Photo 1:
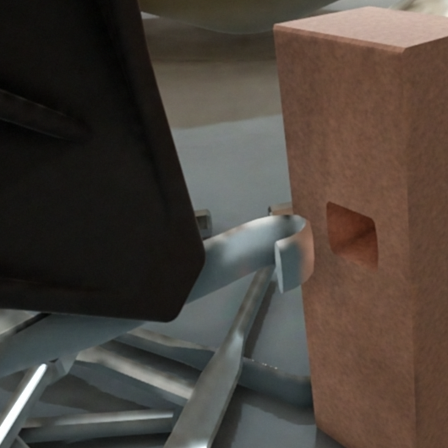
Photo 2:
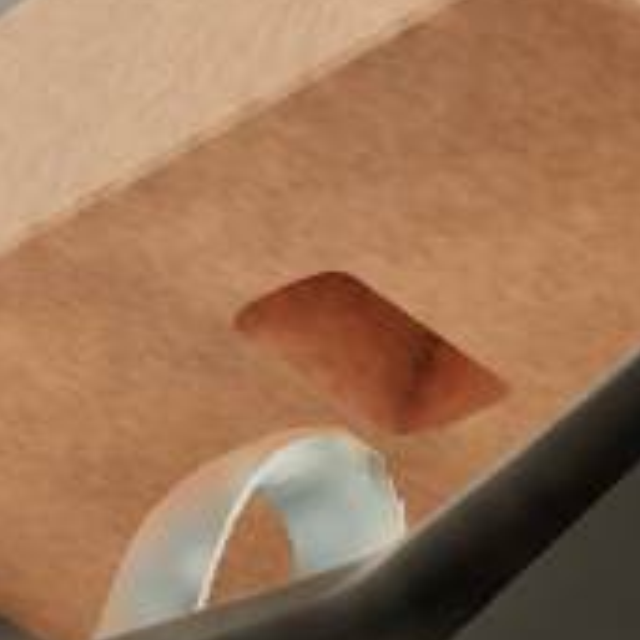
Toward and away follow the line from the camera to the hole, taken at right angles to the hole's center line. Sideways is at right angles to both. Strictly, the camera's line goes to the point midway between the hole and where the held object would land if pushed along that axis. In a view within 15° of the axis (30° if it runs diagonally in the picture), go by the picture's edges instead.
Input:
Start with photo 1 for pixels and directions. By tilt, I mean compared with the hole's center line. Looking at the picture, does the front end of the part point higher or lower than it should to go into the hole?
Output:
lower
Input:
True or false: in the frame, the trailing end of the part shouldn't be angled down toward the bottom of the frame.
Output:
False
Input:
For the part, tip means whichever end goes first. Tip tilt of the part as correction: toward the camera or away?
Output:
As correction, the tip should be tilted 2° away from the camera.
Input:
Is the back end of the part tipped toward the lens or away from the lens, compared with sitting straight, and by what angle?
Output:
Away from the lens, 2°
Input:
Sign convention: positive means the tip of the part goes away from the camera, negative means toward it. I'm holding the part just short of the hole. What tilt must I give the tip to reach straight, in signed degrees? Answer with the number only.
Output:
2
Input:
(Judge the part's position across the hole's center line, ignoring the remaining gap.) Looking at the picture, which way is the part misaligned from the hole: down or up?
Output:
Up
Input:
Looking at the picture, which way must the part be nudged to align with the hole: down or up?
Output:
Down
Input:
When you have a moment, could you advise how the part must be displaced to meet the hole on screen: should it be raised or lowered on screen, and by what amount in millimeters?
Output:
Lowered, 3.5 mm
